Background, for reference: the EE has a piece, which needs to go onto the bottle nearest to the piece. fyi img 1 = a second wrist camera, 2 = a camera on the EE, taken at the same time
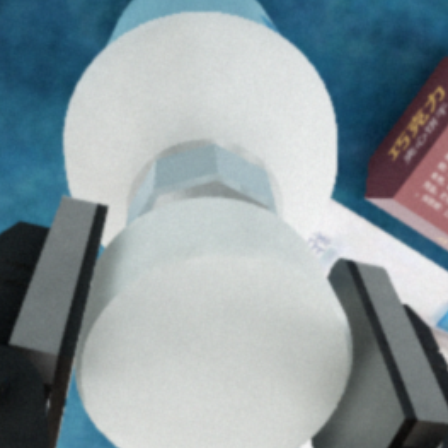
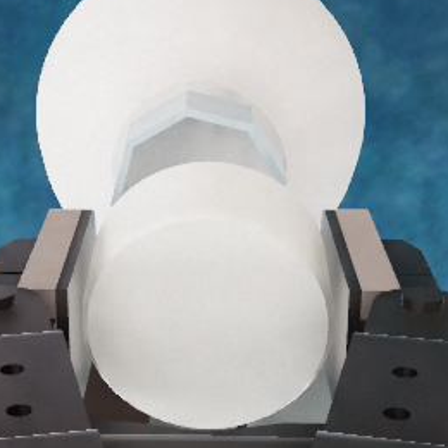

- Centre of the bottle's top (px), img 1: (206, 248)
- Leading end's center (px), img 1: (206, 312)
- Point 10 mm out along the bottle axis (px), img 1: (207, 278)
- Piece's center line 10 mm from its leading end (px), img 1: (211, 348)
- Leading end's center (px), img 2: (208, 270)
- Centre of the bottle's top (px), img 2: (198, 193)
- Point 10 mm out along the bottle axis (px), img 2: (198, 211)
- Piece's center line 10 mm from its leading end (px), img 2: (207, 302)
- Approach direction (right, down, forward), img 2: [0.04, -0.36, 0.93]
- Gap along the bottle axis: 26.5 mm
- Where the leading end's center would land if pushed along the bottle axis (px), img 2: (208, 216)
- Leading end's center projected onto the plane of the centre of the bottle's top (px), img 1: (202, 227)
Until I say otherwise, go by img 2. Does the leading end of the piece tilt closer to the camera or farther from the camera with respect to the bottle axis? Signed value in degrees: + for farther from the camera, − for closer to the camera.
-6
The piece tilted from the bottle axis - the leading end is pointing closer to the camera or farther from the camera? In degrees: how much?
6 deg closer
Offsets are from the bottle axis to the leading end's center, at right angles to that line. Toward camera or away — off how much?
4.1 mm away from the camera.
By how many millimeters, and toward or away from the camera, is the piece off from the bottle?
4.1 mm away from the camera.
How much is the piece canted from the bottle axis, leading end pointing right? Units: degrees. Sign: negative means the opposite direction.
1
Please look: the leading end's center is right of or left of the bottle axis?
Right
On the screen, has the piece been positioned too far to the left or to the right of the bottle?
It has been positioned too far to the right.
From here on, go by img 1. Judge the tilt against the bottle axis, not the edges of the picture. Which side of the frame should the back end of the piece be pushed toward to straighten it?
Left
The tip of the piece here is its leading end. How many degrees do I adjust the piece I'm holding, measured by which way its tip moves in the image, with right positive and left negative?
3°
